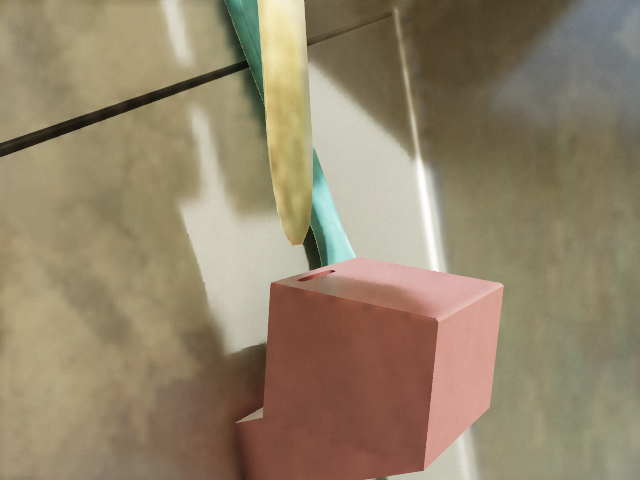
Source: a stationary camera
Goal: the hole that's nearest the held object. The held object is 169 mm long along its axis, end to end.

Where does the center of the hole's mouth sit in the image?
(316, 275)
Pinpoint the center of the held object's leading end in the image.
(297, 244)
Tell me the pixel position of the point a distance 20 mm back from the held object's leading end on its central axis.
(292, 156)
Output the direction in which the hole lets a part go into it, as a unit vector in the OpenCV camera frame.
[-0.07, 0.98, 0.18]
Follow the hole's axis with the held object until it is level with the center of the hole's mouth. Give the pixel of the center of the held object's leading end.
(294, 279)
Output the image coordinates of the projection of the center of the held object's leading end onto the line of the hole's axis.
(319, 241)
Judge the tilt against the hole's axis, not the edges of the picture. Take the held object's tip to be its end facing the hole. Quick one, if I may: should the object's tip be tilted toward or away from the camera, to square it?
Away
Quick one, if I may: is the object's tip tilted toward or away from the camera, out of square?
Toward
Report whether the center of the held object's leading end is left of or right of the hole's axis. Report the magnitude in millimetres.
5.0 mm left
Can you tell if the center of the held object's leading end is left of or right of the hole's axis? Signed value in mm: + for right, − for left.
-5.0
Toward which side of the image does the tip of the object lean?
Right
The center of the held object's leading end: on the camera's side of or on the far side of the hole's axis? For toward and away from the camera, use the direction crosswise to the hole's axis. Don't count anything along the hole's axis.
camera's side
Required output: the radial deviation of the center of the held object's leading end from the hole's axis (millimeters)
7.5
